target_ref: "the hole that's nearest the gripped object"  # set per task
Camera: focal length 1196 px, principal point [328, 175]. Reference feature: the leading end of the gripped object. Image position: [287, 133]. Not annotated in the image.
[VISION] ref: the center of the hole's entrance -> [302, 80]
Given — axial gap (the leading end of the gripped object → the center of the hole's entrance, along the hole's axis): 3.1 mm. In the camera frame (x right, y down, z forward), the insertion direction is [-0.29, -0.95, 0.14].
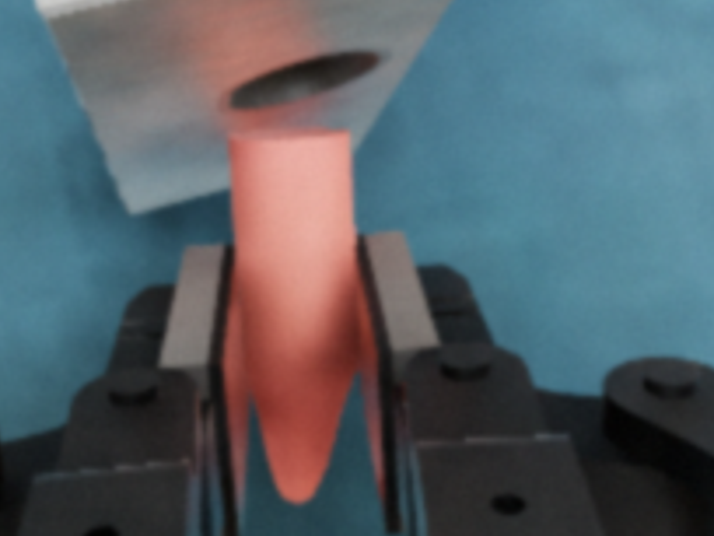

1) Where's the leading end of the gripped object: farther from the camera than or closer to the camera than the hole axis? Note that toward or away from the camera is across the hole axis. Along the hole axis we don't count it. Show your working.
Leading end at [287, 133], hole at [302, 80]
Gap along the axis ≈ 3.1 mm
Pushed straight in, it lands at [280, 110]
Its miss has a component of 22.0 px farther from the camera
Scale that way ≈ 1.73 px/mm
Offset = 22.0 / 1.73 = 12.7 mm
So: farther
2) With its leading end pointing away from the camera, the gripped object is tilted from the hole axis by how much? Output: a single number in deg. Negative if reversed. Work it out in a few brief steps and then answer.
If it were straight, the gripped object would be seen about 80° from end-on
It's seen about 95° from end-on
Its rear end leans 95 - 80 = 15° farther from the camera, so its leading end points closer to the camera
So: -15
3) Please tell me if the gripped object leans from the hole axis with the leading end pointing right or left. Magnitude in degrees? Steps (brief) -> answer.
Leading end at [287, 133]
30 mm back along its center line: [299, 365]
If it were straight, that would be at [356, 365]
The difference has a component of 57.3 px left
At about 7.97 px/mm, that's 57.3 / 7.97 = 7.2 mm
Its rear end leans asin(7.2 / 30) = 14° that way, so its leading end points right
So: 14° right
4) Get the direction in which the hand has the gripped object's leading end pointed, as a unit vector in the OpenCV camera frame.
[-0.05, -0.99, -0.12]
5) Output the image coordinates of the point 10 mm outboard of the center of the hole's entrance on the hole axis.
[327, 162]
